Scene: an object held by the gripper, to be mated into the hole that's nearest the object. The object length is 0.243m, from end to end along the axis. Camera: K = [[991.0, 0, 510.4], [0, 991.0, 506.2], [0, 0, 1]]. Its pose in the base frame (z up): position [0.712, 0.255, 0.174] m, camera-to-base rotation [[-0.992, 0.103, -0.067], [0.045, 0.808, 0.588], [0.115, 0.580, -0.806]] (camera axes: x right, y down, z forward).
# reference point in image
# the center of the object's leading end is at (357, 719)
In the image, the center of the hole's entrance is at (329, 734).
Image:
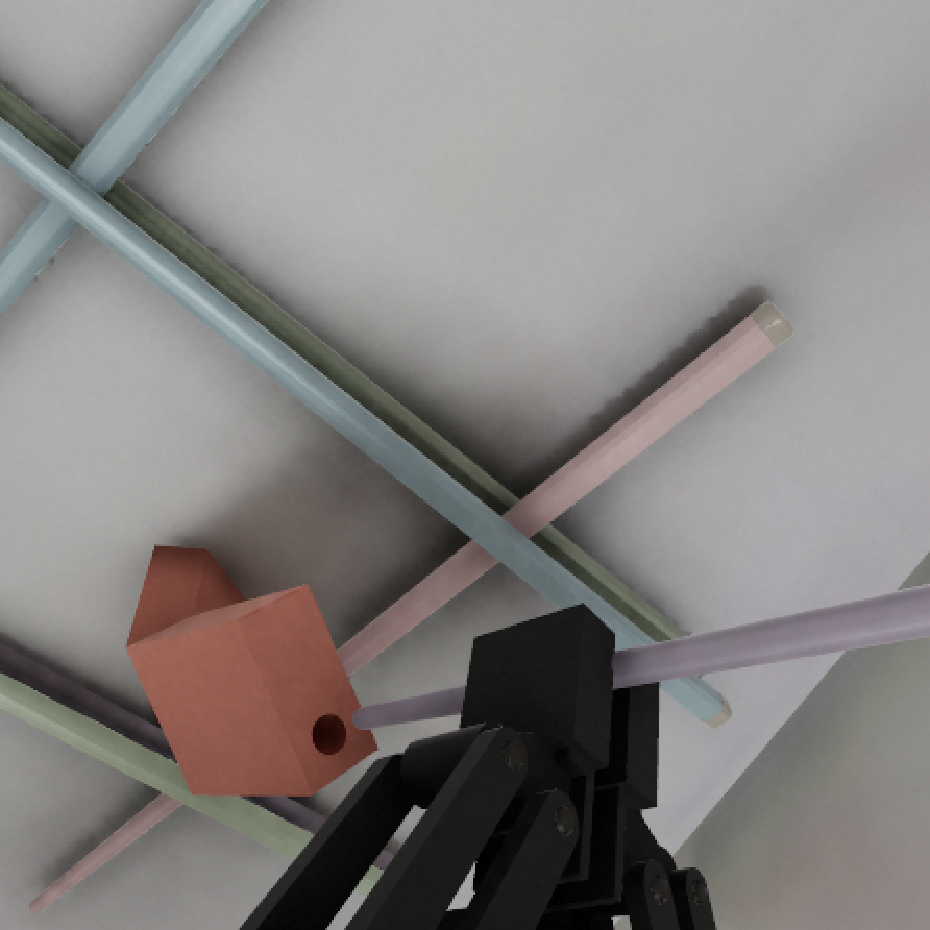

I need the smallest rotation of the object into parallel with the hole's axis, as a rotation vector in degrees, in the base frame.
[-3, 8, 5]
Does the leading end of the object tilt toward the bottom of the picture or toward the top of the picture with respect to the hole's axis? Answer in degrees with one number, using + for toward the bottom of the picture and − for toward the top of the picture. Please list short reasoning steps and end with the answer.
Leading end at (357, 719)
50 mm back along its center line: (623, 668)
If it were straight, that would be at (589, 698)
The difference has a component of 28.1 px toward the top of the picture
At about 7.97 px/mm, that's 28.1 / 7.97 = 3.5 mm
Its back end leans asin(3.5 / 50) = 4° that way, so its leading end points toward the bottom of the picture
Answer: 4
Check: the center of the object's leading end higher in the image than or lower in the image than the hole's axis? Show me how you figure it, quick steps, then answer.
Leading end at (357, 719), hole at (329, 734)
Gap along the axis ≈ 8.3 mm
Pushed straight in, it lands at (328, 722)
Its miss has a component of 12.2 px toward the top of the picture
Scale that way ≈ 6.19 px/mm
Offset = 12.2 / 6.19 = 2.0 mm
Answer: Higher
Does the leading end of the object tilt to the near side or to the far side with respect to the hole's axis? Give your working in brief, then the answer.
If it were straight, the object would be seen about 35° from end-on
It's seen about 44° from end-on
Its back end leans 44 - 35 = 9° to the far side, so its leading end points to the near side
Answer: Near side
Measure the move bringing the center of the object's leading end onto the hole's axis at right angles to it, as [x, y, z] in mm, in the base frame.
[0.1, 1.3, 1.5]
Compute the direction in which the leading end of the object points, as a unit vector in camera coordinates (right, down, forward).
[-0.79, 0.25, 0.56]
